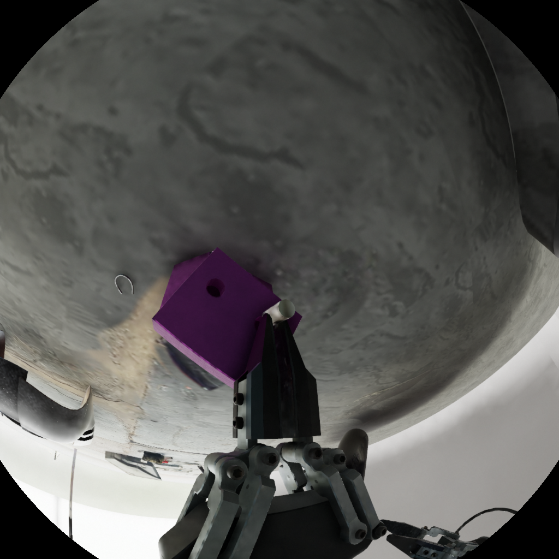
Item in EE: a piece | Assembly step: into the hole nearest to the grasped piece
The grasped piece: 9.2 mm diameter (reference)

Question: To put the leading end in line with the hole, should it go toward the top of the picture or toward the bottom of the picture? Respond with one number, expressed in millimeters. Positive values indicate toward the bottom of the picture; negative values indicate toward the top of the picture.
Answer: 2
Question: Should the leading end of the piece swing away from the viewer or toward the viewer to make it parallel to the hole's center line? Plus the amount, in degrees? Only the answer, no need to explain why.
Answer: away, 1°
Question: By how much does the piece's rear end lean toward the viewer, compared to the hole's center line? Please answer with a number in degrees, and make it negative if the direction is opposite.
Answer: -1
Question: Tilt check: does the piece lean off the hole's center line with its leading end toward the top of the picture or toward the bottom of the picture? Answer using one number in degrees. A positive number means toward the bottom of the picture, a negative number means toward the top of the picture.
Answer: 1
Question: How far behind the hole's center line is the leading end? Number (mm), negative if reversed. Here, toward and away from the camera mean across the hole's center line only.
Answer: 3
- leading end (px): (269,318)
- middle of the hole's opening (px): (263,325)
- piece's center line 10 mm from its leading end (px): (278,312)
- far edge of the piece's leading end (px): (276,314)
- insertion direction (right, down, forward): [-0.47, 0.38, 0.80]
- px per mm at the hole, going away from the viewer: 1.7
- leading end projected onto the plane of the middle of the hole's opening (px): (266,320)
